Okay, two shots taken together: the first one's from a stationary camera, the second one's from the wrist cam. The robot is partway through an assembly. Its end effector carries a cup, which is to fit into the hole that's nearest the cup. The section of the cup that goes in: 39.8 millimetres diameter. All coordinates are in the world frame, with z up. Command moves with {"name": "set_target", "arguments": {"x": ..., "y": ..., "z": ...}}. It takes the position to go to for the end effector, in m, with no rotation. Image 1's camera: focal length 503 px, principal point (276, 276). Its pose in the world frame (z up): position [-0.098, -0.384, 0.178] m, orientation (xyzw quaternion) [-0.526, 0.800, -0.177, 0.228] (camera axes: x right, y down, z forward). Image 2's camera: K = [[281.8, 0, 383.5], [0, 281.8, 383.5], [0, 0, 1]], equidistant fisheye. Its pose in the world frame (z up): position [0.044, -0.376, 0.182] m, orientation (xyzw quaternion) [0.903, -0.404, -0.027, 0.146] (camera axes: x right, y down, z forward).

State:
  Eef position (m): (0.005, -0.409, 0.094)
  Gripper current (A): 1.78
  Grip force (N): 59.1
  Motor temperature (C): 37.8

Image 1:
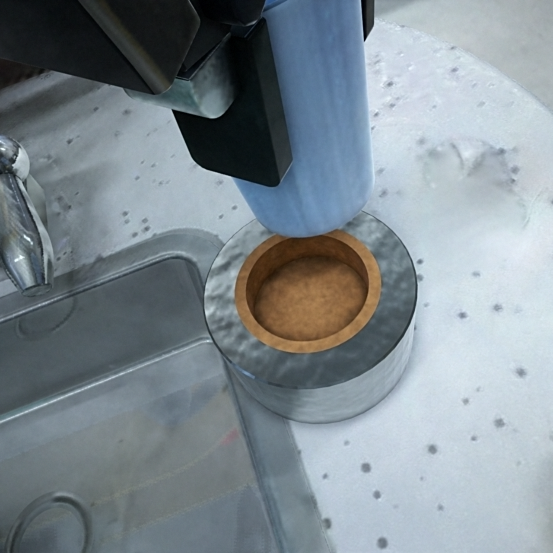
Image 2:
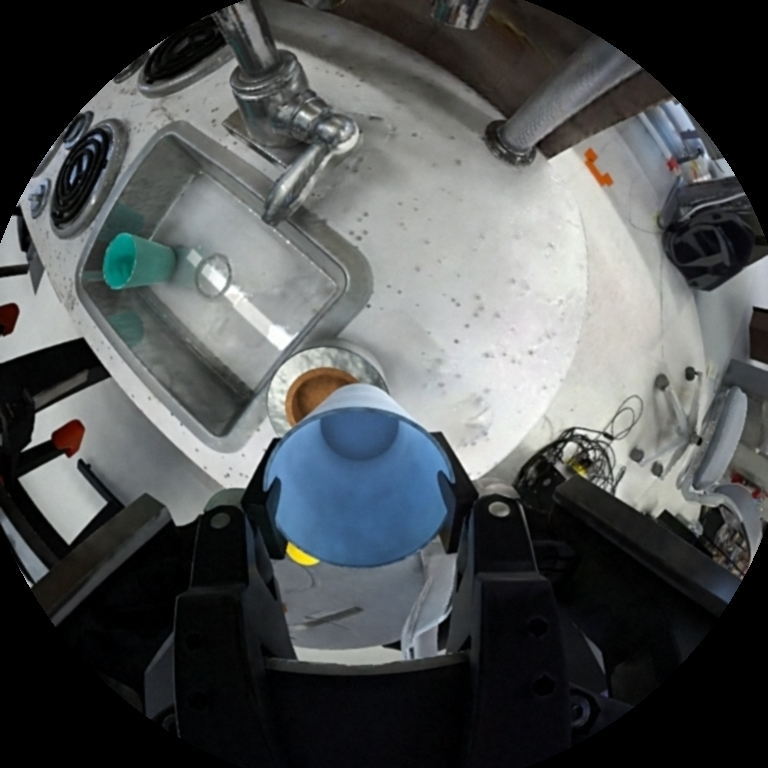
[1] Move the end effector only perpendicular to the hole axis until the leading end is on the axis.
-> {"name": "set_target", "arguments": {"x": -0.010, "y": -0.398, "z": 0.094}}
